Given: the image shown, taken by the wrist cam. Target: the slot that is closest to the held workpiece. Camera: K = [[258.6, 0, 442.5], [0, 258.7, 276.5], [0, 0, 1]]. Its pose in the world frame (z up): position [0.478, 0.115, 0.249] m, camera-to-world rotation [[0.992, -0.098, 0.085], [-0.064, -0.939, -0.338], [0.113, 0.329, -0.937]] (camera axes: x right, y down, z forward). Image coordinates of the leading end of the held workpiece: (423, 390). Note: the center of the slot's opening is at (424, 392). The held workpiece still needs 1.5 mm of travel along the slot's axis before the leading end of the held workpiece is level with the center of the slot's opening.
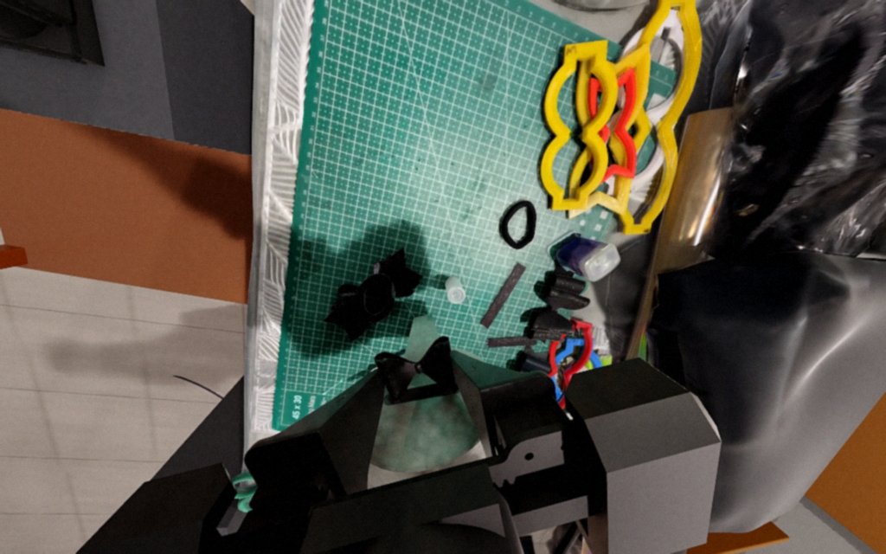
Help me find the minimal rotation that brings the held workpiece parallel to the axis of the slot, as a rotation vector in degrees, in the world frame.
[3, 0, -1]
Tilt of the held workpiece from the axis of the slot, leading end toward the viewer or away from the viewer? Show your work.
Leading end at (423, 390)
30 mm back along its center line: (413, 352)
If it were straight, that would be at (414, 353)
The difference has a component of 1.4 px away from the viewer
At about 0.94 px/mm, that's 1.4 / 0.94 = 1.5 mm
Its tail end leans asin(1.5 / 30) = 3° that way, so its leading end points toward the viewer
Answer: toward
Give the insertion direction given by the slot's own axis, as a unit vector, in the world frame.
[0.10, -0.99, 0.00]
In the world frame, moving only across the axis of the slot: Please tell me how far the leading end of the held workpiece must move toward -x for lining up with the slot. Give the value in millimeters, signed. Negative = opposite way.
0.0
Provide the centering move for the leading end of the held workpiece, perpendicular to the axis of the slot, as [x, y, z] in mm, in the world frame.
[0.0, 0.0, -0.1]
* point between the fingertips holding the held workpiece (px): (418, 363)
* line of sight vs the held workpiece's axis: 50°
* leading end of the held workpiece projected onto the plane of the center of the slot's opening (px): (424, 392)
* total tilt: 3°
